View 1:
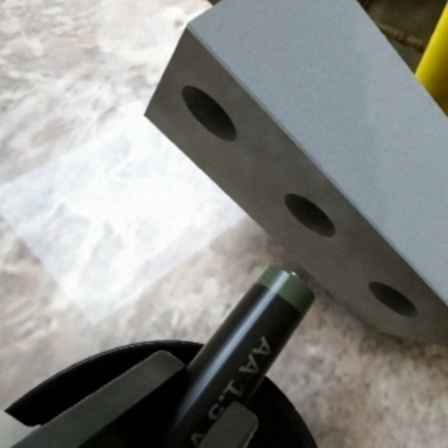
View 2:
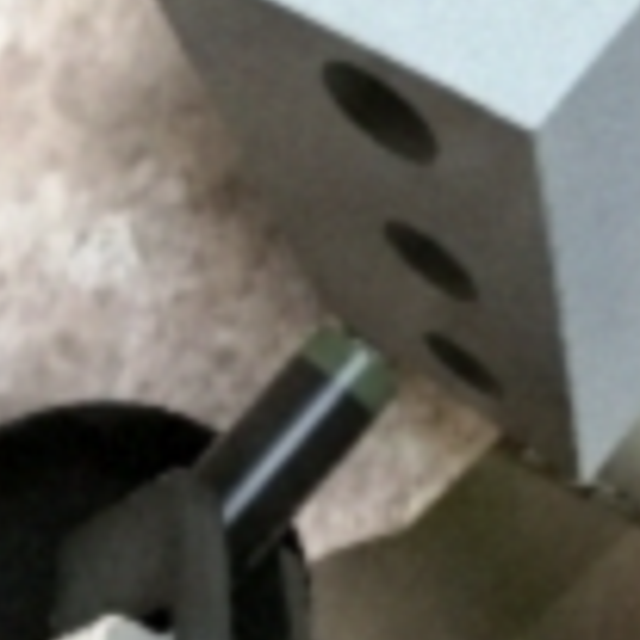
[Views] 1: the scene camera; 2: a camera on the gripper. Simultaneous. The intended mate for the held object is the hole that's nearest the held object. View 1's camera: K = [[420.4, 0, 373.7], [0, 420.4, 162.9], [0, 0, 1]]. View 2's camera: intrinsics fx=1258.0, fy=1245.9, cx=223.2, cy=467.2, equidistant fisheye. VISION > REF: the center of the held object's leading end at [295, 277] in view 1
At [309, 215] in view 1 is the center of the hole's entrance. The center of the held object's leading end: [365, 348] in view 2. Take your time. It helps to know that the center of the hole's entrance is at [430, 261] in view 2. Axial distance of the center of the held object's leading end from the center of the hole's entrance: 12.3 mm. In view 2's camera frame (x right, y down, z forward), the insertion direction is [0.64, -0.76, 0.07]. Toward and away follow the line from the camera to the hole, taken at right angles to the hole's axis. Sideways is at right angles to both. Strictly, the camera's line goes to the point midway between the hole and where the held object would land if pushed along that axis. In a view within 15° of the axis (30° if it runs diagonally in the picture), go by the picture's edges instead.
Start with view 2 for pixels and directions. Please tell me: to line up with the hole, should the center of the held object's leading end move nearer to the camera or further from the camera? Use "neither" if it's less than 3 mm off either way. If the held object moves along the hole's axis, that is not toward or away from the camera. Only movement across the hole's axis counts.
nearer
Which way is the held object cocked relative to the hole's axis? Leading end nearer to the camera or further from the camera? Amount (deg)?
nearer, 2°
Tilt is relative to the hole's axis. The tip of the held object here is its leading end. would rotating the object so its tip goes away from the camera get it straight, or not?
yes
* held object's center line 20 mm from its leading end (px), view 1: [238, 355]
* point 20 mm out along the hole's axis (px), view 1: [254, 283]
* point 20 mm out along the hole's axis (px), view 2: [329, 380]
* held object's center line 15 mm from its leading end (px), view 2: [291, 436]
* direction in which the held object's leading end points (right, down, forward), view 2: [0.64, -0.77, 0.03]
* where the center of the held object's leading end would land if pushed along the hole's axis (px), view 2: [423, 279]
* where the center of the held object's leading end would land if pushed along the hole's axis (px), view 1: [325, 237]
